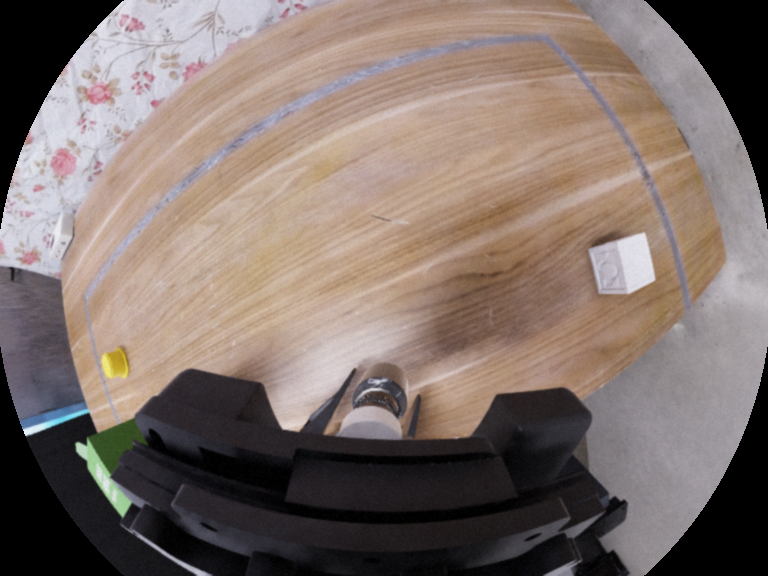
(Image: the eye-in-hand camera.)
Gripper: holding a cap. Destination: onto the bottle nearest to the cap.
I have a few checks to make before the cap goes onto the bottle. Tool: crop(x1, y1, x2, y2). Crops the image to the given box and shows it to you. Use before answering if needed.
crop(330, 370, 440, 480)
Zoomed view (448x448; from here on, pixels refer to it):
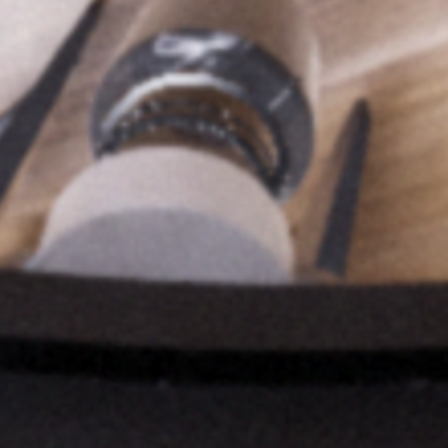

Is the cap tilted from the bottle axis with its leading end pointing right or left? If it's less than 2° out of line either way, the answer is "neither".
Left

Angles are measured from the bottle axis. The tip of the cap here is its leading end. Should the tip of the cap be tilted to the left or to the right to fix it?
The tip should be tilted to the right.

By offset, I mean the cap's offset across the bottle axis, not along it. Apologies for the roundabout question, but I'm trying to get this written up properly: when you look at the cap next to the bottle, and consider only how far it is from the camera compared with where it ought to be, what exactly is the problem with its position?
It's too close to the camera

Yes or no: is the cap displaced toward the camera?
Yes

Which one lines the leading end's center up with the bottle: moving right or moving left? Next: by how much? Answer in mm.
Left, 1 mm

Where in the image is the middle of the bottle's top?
[180, 199]

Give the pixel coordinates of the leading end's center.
[167, 253]

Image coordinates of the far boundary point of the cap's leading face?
[138, 345]

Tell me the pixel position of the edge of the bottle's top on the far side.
[158, 272]

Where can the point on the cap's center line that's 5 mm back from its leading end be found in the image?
[165, 270]

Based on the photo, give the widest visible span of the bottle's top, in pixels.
186 px

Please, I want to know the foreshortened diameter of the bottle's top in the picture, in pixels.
157 px

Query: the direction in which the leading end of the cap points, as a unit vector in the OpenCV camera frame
[0.01, 0.00, 1.00]

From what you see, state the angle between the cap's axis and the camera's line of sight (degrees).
31°

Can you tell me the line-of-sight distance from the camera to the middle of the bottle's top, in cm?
20.1 cm

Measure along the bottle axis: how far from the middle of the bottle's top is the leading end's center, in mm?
30 mm

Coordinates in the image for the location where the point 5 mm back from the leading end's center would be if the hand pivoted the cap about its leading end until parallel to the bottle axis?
[162, 269]

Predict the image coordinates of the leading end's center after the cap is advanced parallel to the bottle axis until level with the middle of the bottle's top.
[192, 171]
